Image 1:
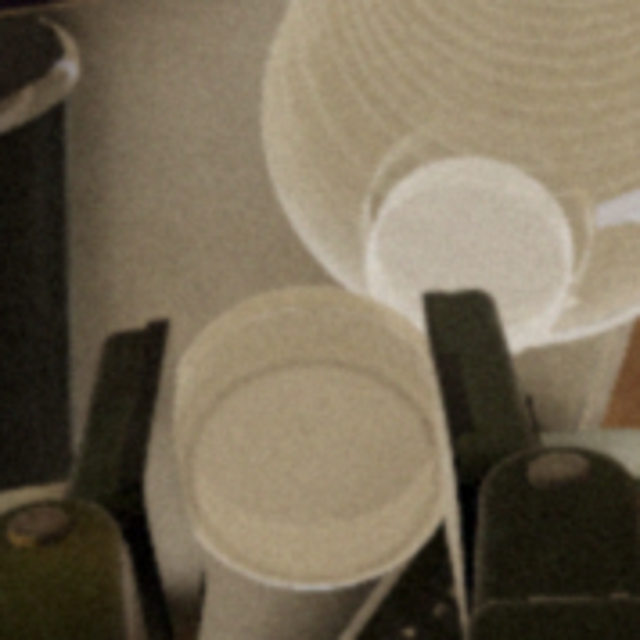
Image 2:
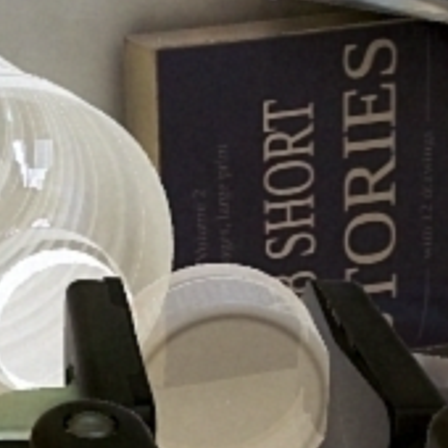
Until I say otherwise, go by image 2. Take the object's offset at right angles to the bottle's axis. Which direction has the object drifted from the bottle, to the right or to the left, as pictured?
It has drifted to the right.
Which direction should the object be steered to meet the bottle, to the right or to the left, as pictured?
It should be steered to the left.
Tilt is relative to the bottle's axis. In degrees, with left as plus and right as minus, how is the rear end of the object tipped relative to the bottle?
+12°
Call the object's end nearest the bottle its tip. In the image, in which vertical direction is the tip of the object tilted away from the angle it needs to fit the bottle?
Up
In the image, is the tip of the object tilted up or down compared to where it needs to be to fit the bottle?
up
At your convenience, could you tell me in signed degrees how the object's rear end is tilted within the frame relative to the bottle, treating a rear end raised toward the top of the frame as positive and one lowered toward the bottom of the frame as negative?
-5°
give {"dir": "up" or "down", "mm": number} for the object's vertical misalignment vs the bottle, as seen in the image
{"dir": "up", "mm": 3.1}
